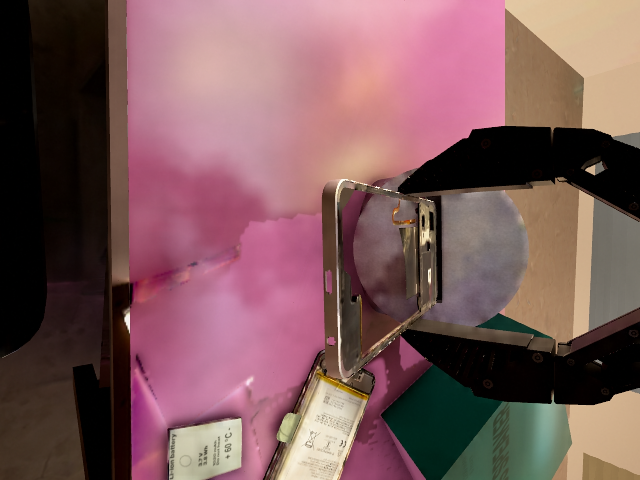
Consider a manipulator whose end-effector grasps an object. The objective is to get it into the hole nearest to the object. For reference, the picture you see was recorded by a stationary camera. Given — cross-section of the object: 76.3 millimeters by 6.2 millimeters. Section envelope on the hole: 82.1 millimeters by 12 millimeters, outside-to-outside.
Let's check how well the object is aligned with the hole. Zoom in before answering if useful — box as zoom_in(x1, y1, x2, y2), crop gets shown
zoom_in(300, 180, 490, 370)
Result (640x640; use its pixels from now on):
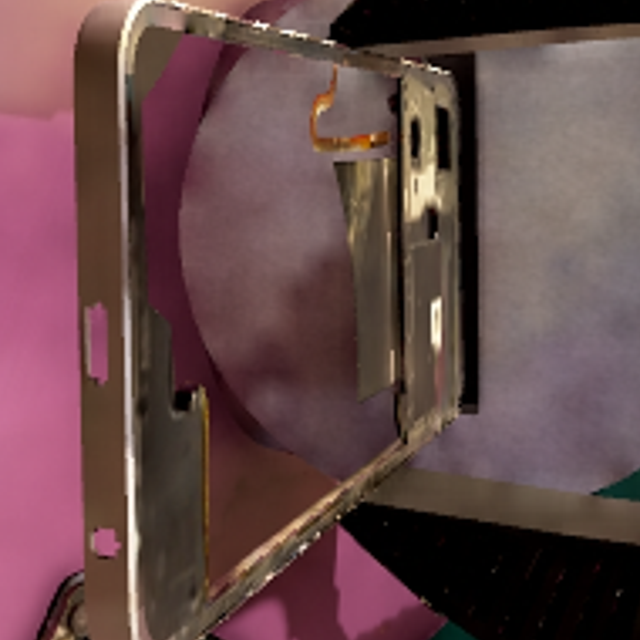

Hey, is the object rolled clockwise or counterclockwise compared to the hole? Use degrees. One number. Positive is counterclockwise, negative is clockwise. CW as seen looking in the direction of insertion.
0

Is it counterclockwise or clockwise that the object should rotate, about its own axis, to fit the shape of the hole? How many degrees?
0°

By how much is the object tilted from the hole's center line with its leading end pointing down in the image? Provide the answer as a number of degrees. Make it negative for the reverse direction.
-1

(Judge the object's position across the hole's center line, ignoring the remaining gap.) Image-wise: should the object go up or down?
Up

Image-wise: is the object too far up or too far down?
Too far down

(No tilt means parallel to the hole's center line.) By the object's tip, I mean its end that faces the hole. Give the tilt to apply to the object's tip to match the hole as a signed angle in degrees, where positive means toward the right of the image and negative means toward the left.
-7°

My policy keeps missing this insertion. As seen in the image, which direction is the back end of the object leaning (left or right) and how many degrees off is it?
Left, 7 degrees
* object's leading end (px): [447, 244]
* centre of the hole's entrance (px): [450, 233]
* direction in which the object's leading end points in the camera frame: [0.49, -0.03, 0.87]
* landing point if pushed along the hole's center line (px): [448, 244]
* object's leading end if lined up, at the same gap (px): [449, 233]
